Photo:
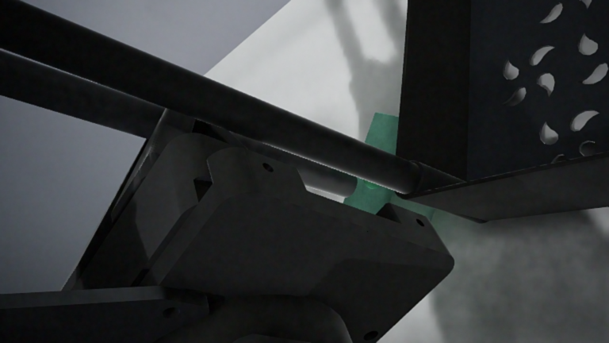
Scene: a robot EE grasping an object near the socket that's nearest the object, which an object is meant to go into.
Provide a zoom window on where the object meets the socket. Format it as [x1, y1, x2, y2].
[290, 120, 460, 290]
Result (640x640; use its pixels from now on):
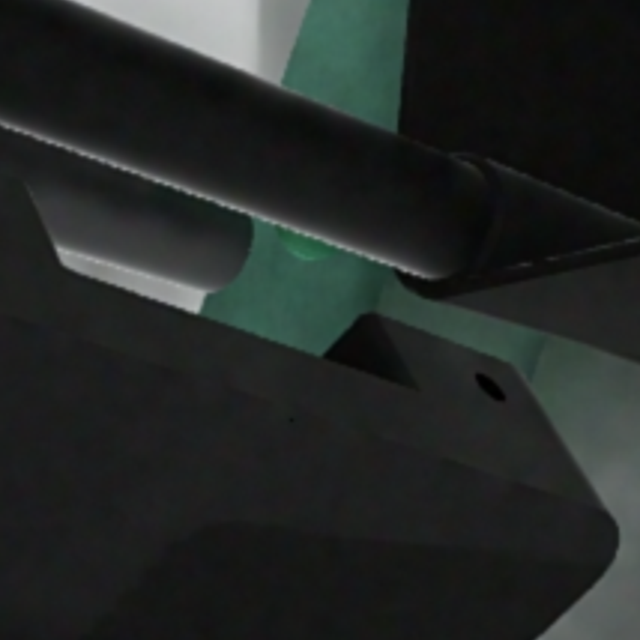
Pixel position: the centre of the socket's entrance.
(326, 187)
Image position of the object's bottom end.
(218, 242)
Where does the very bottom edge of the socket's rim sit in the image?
(300, 258)
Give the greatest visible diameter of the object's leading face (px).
105 px
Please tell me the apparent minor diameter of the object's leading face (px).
72 px
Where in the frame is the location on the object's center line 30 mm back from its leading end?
(30, 182)
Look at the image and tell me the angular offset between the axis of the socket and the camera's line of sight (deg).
48.0°
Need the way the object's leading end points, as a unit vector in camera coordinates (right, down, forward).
[0.74, 0.24, 0.63]
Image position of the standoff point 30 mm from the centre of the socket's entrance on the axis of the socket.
(144, 118)
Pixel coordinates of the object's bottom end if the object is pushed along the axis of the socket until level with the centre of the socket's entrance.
(297, 270)
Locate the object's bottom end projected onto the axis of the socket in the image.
(247, 158)
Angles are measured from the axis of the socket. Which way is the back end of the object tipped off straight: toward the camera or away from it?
The back end is tipped toward the camera.
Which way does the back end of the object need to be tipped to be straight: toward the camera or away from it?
The back end needs to be tipped away from the camera.
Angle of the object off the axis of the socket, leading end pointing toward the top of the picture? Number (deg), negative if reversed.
0.9
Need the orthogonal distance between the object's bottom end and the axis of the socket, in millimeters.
10.7 mm
